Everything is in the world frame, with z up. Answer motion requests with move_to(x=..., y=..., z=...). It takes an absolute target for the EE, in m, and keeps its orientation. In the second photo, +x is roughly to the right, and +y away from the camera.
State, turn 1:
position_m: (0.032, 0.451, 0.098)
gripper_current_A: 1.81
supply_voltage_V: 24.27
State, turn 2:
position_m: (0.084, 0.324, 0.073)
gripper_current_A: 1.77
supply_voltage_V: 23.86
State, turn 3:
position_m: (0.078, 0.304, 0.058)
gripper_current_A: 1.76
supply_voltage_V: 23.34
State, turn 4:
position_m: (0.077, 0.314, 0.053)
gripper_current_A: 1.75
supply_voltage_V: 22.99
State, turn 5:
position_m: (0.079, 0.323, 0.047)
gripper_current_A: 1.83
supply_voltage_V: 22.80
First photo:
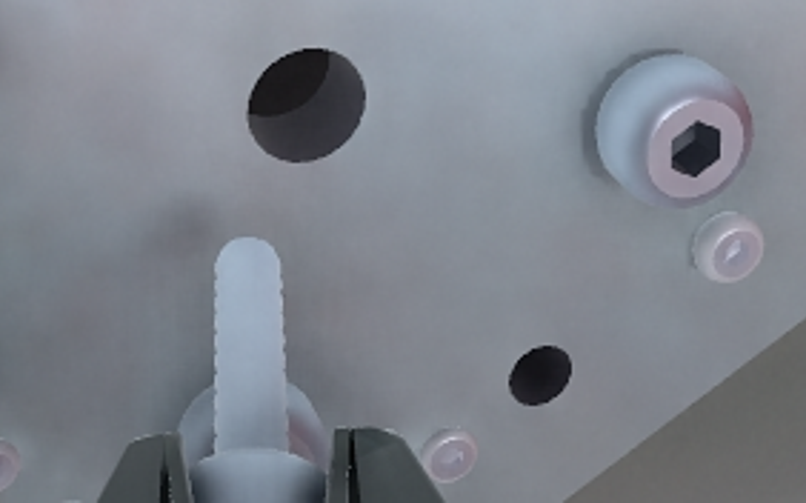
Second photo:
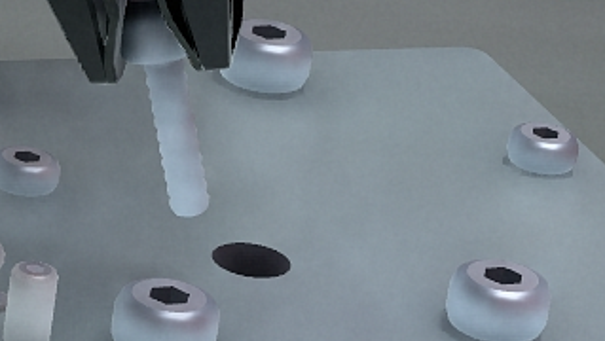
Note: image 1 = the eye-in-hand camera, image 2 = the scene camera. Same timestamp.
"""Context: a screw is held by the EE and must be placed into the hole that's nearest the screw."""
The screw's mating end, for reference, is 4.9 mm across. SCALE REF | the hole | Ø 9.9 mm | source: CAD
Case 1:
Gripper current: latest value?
1.83 A
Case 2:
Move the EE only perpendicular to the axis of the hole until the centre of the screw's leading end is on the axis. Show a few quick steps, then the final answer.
Now at (0.079, 0.323, 0.047)
Move by (0.009, 0.006, 0.000)
x: 0.079 + 0.009 = 0.088
y: 0.323 + 0.006 = 0.329
z: 0.047 + 0.000 = 0.047
Final answer: move_to(x=0.088, y=0.329, z=0.047)
